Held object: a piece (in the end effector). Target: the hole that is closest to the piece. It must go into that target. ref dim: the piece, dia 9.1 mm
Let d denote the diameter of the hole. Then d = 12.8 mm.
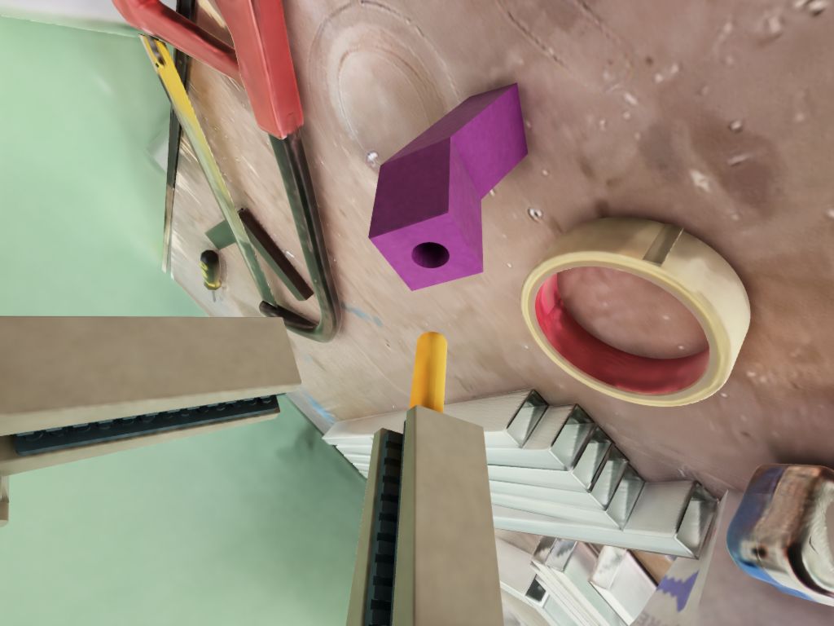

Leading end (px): (432, 336)
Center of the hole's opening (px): (430, 255)
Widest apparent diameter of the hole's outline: 38 px
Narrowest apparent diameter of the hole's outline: 26 px
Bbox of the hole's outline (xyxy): [411, 242, 449, 268]
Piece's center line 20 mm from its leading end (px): (427, 393)
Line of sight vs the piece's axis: 52 deg
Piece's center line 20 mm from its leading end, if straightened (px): (429, 397)
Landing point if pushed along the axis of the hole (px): (435, 261)
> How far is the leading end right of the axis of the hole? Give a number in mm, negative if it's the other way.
+2
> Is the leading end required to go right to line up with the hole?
No
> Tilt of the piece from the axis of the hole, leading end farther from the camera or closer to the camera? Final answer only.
Farther
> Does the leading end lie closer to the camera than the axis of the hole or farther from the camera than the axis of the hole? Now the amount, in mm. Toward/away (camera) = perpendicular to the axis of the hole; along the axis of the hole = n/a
Farther, 3 mm
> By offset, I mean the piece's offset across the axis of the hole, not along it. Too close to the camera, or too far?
Too far.
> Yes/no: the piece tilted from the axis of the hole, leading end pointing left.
No
